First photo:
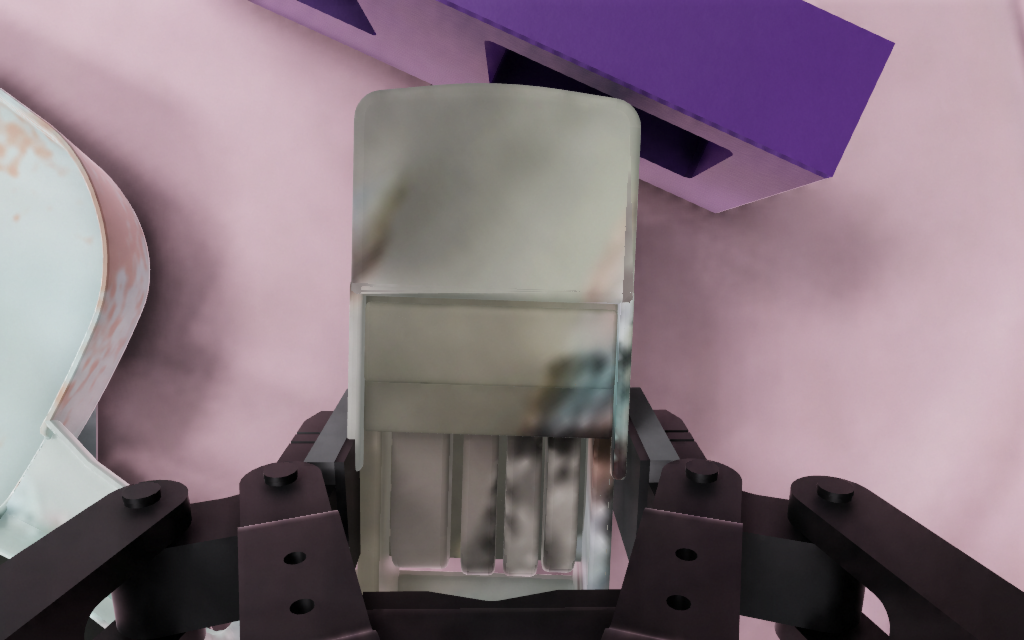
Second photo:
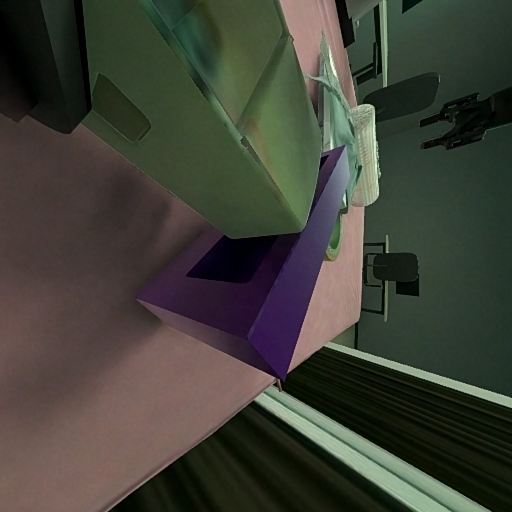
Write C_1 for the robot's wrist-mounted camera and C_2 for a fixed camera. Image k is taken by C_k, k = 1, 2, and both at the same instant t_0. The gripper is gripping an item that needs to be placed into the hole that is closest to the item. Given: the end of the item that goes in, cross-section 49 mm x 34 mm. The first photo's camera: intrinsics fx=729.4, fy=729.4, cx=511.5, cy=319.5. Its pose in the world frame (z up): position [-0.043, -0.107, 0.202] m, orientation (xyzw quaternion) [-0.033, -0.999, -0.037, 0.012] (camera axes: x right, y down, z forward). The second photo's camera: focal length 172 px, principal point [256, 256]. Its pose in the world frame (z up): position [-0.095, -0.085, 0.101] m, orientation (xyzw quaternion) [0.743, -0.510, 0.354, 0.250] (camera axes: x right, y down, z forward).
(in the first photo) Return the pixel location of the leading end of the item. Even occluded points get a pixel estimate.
[499, 102]
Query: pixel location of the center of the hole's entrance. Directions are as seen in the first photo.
[599, 117]
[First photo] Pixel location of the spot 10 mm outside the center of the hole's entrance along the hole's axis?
[579, 161]
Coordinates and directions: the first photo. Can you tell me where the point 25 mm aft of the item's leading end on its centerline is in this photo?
[495, 235]
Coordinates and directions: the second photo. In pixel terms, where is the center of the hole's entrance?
[244, 238]
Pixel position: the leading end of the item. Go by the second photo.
[279, 195]
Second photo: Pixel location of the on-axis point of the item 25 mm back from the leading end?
[246, 146]
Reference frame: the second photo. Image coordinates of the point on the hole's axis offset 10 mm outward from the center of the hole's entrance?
[234, 219]
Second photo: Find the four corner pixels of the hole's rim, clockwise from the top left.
[242, 215], [298, 204], [247, 284], [183, 276]
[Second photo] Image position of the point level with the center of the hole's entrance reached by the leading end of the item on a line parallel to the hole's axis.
[285, 212]
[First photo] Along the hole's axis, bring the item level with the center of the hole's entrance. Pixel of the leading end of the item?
[518, 60]
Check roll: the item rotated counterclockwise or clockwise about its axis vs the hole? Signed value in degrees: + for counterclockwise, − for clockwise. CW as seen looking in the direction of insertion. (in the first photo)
-1
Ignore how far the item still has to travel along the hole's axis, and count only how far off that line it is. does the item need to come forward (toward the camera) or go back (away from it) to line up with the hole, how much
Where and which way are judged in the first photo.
back, 13 mm
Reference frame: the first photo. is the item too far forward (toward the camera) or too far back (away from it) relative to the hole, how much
too far forward, 13 mm
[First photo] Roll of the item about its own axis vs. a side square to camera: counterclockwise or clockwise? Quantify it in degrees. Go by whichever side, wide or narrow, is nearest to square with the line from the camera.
1° counterclockwise
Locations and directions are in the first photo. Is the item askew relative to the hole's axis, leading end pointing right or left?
left
